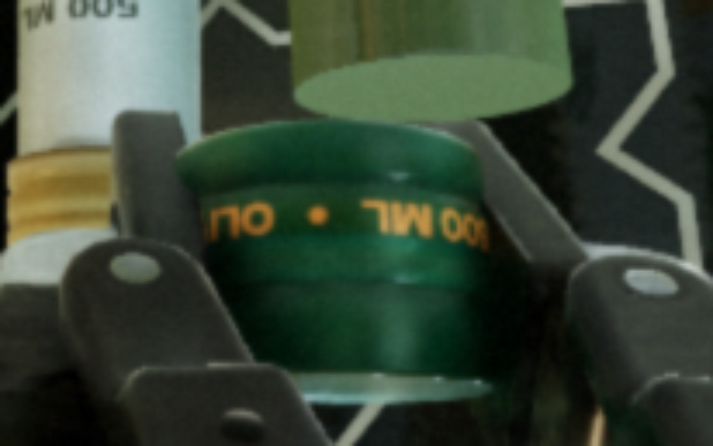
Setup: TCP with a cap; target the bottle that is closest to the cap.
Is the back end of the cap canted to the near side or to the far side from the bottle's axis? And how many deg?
near side, 1.6°
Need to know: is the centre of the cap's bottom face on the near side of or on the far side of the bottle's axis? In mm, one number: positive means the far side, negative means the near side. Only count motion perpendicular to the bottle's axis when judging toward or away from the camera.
13
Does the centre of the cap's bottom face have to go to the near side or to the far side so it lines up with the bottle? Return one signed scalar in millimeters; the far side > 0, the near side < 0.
-13
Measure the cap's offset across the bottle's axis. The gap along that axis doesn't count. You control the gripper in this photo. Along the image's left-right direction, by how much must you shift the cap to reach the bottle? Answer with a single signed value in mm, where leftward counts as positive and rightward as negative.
-11 mm
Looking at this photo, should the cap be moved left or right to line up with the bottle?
It should be moved right.
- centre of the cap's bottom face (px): (322, 155)
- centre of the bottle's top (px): (429, 91)
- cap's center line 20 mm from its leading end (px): (333, 356)
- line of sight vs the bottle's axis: 75.7°
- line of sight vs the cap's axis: 76.4°
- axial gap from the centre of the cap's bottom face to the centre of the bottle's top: 3 mm
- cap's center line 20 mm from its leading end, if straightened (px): (334, 357)
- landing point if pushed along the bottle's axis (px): (321, 125)
